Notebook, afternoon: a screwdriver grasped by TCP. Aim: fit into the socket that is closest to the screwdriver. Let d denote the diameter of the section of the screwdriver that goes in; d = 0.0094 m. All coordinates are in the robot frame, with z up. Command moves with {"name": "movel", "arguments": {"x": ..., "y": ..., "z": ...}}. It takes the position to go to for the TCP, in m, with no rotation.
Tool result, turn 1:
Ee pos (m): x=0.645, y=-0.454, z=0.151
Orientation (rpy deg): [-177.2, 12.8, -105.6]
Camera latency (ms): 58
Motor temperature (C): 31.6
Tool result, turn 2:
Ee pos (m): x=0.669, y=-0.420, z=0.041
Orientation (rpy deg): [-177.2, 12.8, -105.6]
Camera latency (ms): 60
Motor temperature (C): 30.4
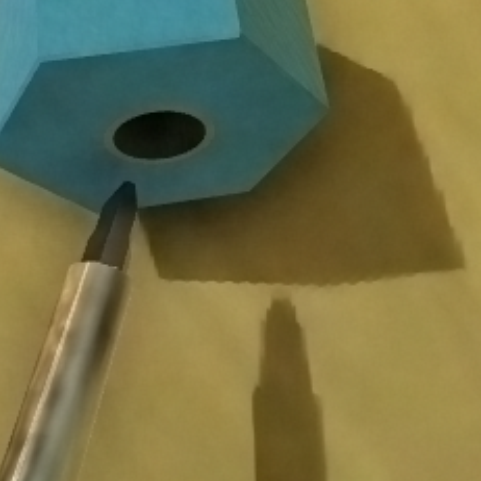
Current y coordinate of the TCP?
-0.420 m

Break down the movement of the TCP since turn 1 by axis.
x=0.024, y=0.034, z=-0.110

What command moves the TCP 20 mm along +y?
{"name": "movel", "arguments": {"x": 0.669, "y": -0.400, "z": 0.041}}
